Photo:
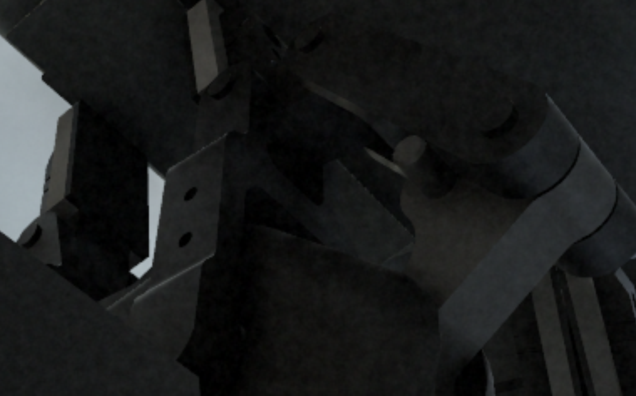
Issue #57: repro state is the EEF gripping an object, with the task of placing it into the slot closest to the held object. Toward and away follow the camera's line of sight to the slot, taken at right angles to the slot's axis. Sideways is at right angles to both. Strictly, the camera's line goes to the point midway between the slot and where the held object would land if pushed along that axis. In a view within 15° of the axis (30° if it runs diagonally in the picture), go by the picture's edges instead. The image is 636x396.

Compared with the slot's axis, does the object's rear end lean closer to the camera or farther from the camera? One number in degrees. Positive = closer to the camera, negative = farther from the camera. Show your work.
If it were straight, the object would be seen about 52° from end-on
It's seen about 52° from end-on
Its rear end leans 52 - 52 = 0°
Final answer: 0
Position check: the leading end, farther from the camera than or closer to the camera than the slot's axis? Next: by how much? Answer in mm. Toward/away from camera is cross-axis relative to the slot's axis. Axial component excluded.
farther, 5.3 mm
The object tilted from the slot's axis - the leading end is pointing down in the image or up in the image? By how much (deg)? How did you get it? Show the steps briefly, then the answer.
Leading end at [364, 274]
50 mm back along its center line: [239, 156]
If it were straight, that would be at [240, 154]
The difference has a component of 2.6 px down in the image
At about 4.27 px/mm, that's 2.6 / 4.27 = 0.6 mm
Its rear end leans asin(0.6 / 50) = 1° that way, so its leading end points up in the image
Final answer: up, 1 degree
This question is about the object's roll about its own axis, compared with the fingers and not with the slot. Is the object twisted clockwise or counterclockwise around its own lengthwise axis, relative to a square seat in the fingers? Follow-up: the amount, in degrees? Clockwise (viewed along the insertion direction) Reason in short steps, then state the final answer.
Across its leading end, its midline runs from [316, 308] to [415, 239]
Square in the fingers, that would run from [315, 306] to [415, 240]
So it's rolled about 2° counterclockwise
Final answer: counterclockwise, 2 degrees
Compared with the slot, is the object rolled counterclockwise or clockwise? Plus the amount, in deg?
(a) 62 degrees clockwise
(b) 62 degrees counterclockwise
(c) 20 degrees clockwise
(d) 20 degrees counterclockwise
d
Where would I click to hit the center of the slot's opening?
[533, 379]
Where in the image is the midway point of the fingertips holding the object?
[164, 98]
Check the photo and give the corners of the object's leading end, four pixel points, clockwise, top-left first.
[315, 306], [414, 237], [415, 240], [316, 309]
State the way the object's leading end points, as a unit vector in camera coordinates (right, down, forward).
[0.65, 0.62, 0.44]
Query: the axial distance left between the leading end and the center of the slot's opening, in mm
62.8 mm
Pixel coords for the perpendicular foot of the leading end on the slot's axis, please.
[407, 250]
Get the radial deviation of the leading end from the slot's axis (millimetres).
12.9 mm
